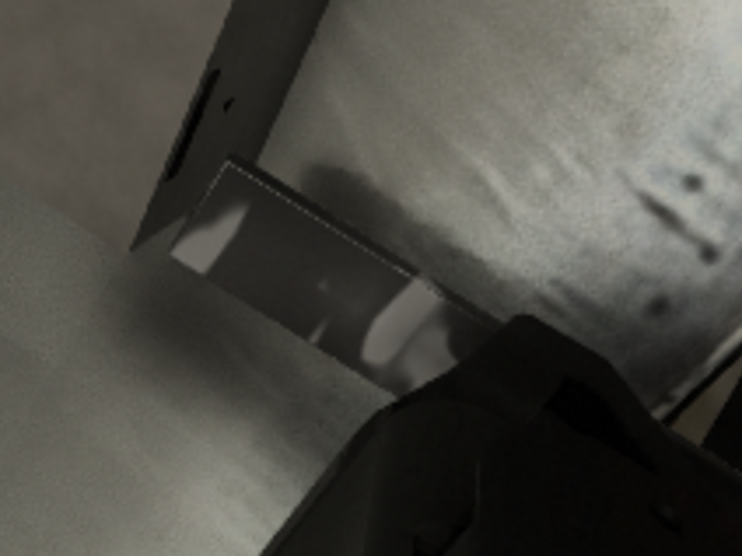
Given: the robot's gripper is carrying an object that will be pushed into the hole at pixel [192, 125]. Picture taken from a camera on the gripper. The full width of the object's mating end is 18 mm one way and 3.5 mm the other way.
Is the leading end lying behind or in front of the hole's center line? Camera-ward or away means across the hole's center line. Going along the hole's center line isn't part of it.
In front
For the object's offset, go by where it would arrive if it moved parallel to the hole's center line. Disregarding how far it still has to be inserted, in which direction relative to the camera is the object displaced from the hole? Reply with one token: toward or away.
toward
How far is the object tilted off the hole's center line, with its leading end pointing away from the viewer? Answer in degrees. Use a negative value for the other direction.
-15
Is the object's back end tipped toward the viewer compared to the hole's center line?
No
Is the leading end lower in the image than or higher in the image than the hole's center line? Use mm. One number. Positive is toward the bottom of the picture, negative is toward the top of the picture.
8.7
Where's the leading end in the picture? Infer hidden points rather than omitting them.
[197, 201]
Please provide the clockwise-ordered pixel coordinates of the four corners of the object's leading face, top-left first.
[232, 147], [226, 157], [164, 254], [171, 243]
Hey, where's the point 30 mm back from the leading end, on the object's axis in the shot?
[384, 319]
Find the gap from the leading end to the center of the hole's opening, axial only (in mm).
7.6 mm
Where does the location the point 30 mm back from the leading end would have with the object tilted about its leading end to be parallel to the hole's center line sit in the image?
[387, 318]
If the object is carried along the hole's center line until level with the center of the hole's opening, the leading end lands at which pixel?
[152, 174]
